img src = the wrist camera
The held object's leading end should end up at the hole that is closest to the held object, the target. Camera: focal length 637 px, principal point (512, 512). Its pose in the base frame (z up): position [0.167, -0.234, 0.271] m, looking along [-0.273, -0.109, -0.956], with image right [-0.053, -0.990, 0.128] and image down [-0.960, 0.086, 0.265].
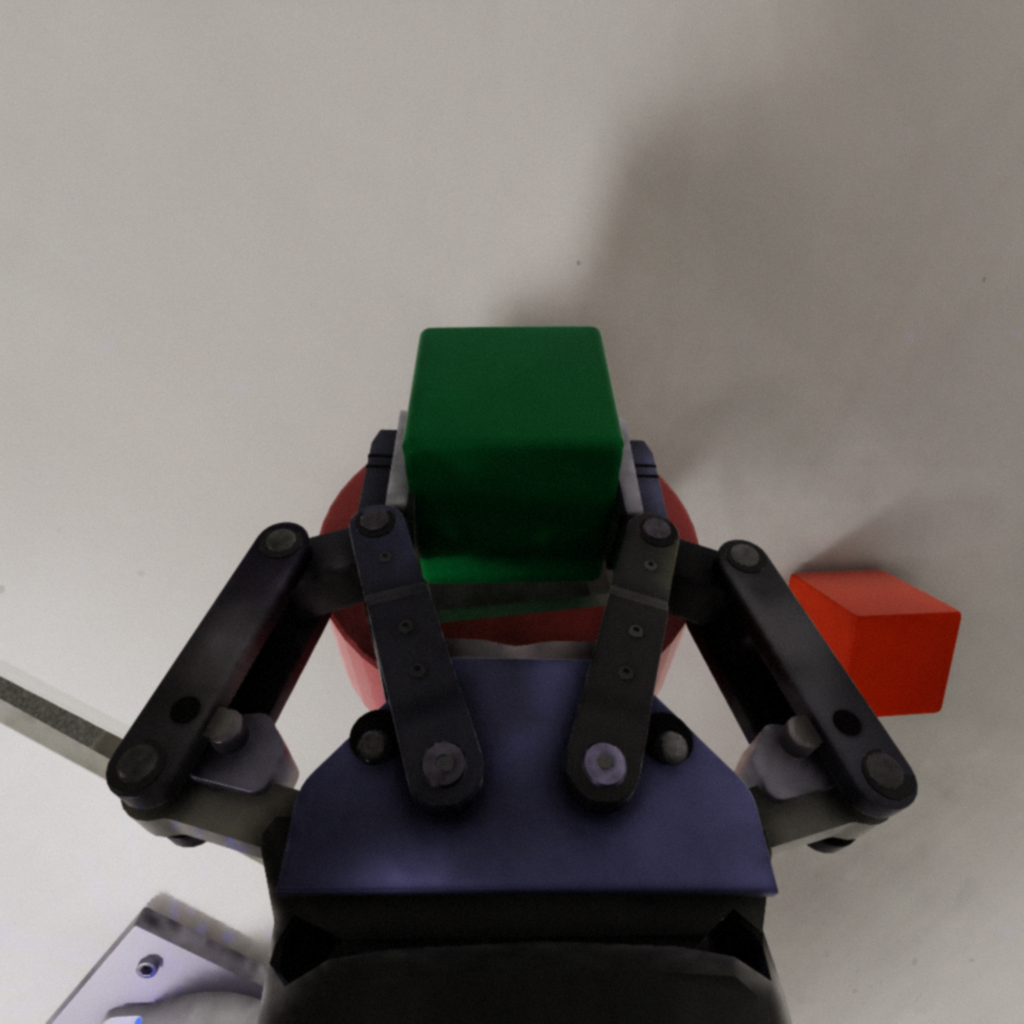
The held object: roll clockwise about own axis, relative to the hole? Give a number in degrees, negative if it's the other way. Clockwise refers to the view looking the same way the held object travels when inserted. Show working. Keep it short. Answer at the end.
Across its leading end, its midline runs from (429, 519) to (592, 518)
Matched to the hole, that would run from (429, 527) to (591, 511)
So it's rolled about 7° clockwise
Answer: 7
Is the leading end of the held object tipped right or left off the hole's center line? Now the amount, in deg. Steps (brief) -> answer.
Leading end at (511, 519)
50 mm back along its center line: (511, 379)
If it were straight, that would be at (514, 377)
The difference has a component of 3.1 px left
At about 4.09 px/mm, that's 3.1 / 4.09 = 0.8 mm
Its tail end leans asin(0.8 / 50) = 1° that way, so its leading end points right
Answer: Right, 1 degree
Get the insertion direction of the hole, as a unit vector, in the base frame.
[-0.87, 0.00, -0.50]
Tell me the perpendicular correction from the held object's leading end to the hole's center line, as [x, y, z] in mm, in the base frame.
[-2.2, 1.2, 3.7]
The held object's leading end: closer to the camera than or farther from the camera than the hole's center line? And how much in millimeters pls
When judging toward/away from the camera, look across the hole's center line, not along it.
Farther, 4.4 mm
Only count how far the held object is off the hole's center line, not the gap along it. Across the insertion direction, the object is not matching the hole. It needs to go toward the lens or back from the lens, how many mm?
Toward the lens, 4.4 mm.
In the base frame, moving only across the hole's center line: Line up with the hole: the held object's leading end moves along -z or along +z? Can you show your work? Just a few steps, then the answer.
Move right ≈ -0.6 mm, along [-0.08, -0.99, 0.13]
Move farther from the camera ≈ -4.4 mm, along [0.49, -0.15, -0.86]
z: -0.6 × 0.13 + -4.4 × -0.86 = 3.7 mm
Answer: +z
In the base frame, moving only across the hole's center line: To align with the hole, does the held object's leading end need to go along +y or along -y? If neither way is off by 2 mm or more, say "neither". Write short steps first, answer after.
Move right ≈ -0.6 mm, along [-0.08, -0.99, 0.13]
Move farther from the camera ≈ -4.4 mm, along [0.49, -0.15, -0.86]
y: -0.6 × -0.99 + -4.4 × -0.15 = 1.3 mm
Answer: neither
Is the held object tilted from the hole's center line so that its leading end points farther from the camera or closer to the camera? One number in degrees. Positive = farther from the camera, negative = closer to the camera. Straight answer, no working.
1
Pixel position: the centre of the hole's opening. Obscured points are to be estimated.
(509, 532)
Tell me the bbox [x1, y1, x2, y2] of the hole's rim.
[420, 468, 612, 611]
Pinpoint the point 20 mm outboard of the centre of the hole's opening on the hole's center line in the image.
(510, 483)
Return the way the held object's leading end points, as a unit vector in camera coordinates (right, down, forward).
[0.00, 0.69, 0.72]
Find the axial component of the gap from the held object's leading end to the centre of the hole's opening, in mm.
1.2 mm
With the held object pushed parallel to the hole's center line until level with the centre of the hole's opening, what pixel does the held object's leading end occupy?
(511, 521)
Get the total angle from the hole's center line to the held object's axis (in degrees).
1 degree
